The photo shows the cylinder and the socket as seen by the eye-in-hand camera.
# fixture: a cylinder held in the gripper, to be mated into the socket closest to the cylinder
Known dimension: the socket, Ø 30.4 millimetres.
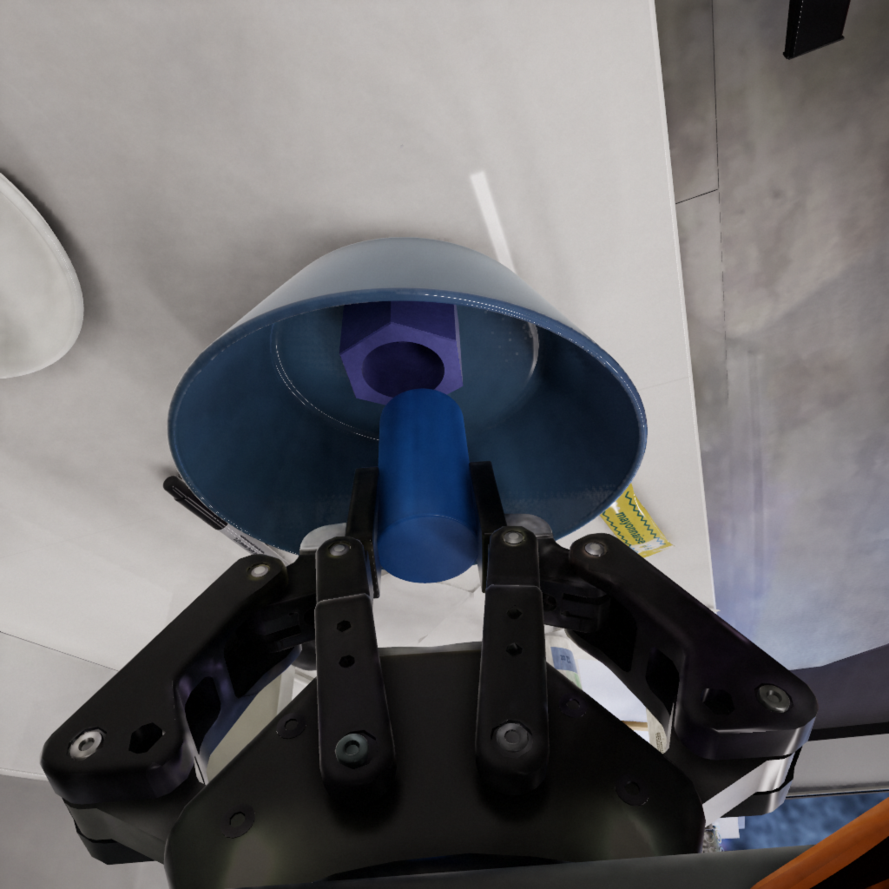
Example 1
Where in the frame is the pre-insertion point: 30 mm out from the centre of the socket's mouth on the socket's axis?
(402, 436)

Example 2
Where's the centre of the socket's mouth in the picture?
(403, 371)

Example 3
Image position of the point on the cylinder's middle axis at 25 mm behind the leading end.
(424, 469)

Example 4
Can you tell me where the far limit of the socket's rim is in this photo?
(403, 398)

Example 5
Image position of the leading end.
(421, 422)

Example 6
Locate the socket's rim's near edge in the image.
(402, 341)

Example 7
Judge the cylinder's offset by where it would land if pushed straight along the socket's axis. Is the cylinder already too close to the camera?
No

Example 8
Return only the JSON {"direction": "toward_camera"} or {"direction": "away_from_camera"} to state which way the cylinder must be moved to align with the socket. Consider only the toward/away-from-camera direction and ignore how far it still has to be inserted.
{"direction": "toward_camera"}

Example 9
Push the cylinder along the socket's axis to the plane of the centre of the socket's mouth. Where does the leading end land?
(421, 381)

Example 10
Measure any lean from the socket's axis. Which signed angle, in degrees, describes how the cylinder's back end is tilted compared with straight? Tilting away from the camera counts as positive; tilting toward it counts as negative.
-14°

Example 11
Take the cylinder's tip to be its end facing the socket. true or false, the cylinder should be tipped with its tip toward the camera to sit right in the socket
true
